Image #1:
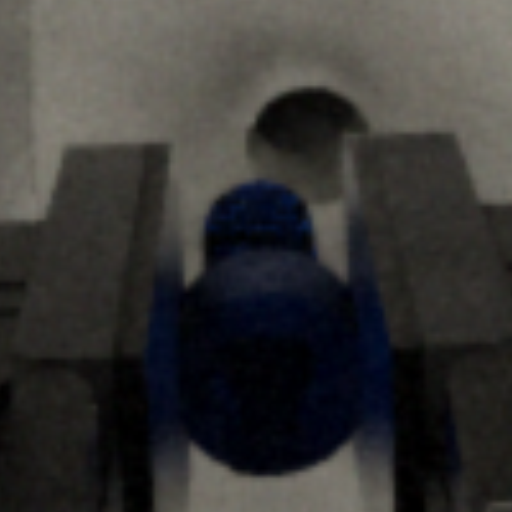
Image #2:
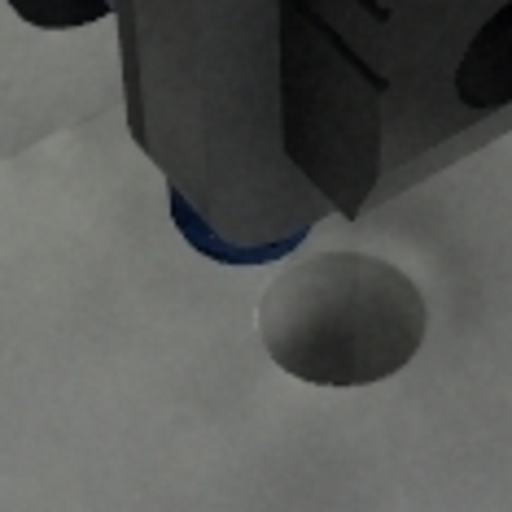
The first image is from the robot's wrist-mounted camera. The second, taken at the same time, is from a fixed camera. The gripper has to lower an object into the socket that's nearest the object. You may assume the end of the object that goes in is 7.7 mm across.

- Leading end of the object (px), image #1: [258, 231]
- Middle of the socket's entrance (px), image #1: [308, 149]
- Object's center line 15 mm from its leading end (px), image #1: [265, 313]
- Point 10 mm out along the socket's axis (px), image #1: [316, 193]
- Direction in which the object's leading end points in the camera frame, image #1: [-0.05, -0.37, 0.93]
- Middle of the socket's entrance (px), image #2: [340, 315]
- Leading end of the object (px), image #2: [243, 208]
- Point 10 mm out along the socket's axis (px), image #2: [340, 204]
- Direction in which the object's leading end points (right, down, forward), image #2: [0.10, 0.59, 0.80]
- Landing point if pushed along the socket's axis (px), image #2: [247, 295]
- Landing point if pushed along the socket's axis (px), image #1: [254, 195]

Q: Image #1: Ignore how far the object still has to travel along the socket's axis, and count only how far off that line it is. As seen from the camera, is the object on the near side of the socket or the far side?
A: far

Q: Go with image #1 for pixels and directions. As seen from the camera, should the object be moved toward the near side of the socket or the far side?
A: near

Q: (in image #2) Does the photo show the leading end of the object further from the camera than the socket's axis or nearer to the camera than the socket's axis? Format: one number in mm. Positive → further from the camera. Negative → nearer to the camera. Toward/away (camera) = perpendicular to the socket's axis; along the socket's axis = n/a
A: 1.5

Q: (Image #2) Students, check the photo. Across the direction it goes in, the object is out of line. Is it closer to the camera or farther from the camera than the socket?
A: Farther
